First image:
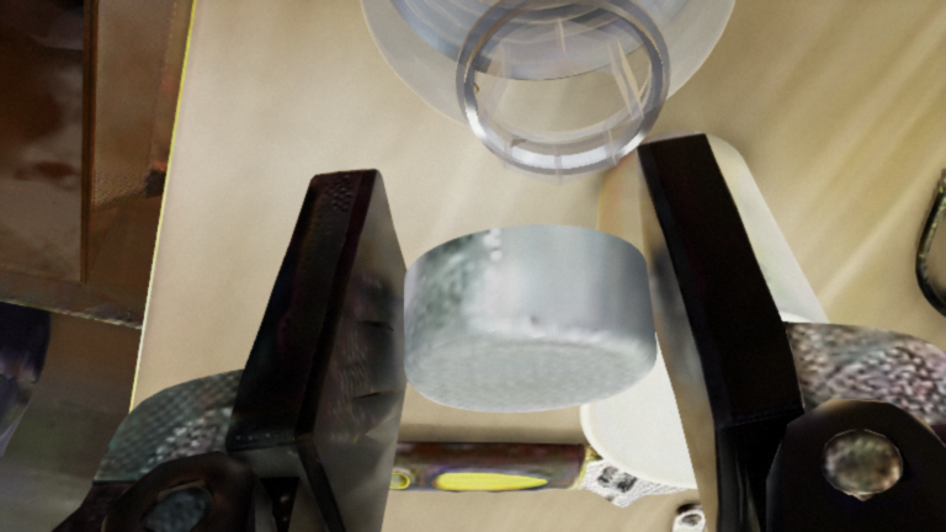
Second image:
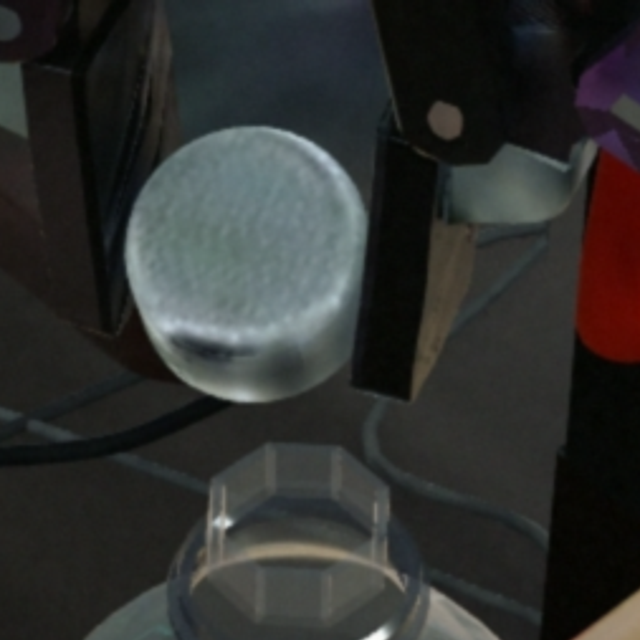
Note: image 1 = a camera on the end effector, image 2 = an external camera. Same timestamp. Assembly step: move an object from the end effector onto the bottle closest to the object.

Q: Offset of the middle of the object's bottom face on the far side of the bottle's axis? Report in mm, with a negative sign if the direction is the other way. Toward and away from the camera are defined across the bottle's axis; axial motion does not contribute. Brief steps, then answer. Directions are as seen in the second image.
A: The second image: leading end at (258, 285), bottle at (298, 510)
The first image: leading end at (525, 280), bottle at (561, 121)
Let g be the gap along the axis, d the offset away from the second image's camera, and s the offset to the right in the second image
s ≈ -4.4 mm
In the second image it looks 23.7 mm out along the axis: 0.66 g + 0.75 d + 0.01 s = 23.7
In the first image it looks 16.2 mm out along the axis: 0.57 g - 0.77 d - 0.29 s = 16.2
Solving: g = 31.5 mm, d = 3.9 mm
So: +3.9

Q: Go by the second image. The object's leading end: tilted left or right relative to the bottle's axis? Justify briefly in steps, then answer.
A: Leading end at (258, 285)
10 mm back along its center line: (245, 248)
If it were straight, that would be at (258, 217)
The difference has a component of 12.6 px left
At about 9.66 px/mm, that's 12.6 / 9.66 = 1.3 mm
Its back end leans asin(1.3 / 10) = 7° that way, so its leading end points right
So: right

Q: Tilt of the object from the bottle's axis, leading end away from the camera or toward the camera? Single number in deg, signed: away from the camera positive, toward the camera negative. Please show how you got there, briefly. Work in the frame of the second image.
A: If it were straight, the object would be seen about 45° from end-on
It's seen about 24° from end-on
Its back end leans 45 - 24 = 21° toward the camera, so its leading end points away from the camera
So: +21

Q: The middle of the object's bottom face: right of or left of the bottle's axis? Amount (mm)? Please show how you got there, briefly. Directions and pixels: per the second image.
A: Leading end at (258, 285), bottle at (298, 510)
Gap along the axis ≈ 31.5 mm
Pushed straight on, it lands at (259, 483)
Its miss has a component of 39.4 px left
Scale that way ≈ 8.95 px/mm
Offset = 39.4 / 8.95 = 4.4 mm
So: 4.4 mm left
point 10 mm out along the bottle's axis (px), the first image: (566, 167)
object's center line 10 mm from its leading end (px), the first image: (533, 369)
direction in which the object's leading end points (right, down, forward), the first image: [-0.06, -0.91, 0.41]
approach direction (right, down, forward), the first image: [0.00, -0.68, 0.73]
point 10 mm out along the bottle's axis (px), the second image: (299, 449)
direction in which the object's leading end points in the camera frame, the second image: [0.08, 0.34, 0.94]
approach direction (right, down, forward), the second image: [-0.04, 0.66, 0.75]
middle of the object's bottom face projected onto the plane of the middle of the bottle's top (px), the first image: (517, 112)
